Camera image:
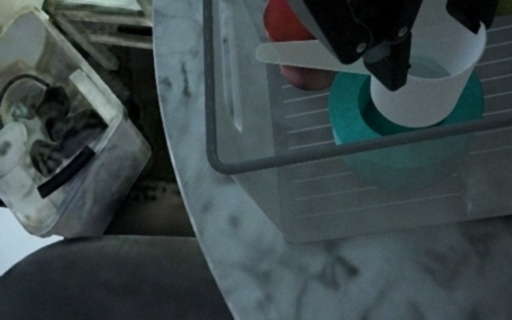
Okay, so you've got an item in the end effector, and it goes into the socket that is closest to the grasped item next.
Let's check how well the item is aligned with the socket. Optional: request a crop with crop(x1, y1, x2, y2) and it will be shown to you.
crop(272, 0, 512, 240)
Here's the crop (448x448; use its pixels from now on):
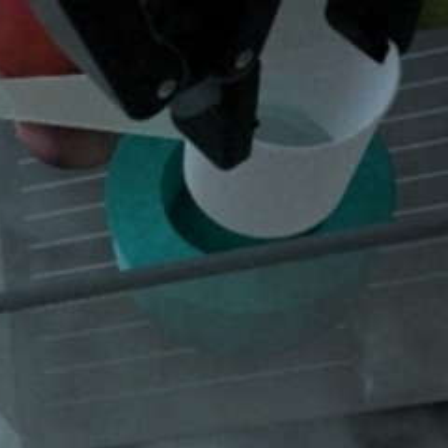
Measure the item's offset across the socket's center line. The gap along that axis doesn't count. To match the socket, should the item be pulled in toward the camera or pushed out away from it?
Pulled in
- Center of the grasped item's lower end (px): (264, 168)
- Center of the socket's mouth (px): (245, 185)
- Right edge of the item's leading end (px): (347, 174)
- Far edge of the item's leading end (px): (268, 101)
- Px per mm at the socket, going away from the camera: 3.1
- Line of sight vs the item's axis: 31°
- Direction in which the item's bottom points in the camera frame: [0.14, 0.38, 0.92]
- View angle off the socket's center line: 29°
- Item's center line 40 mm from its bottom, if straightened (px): (271, 84)
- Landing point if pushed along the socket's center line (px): (263, 174)
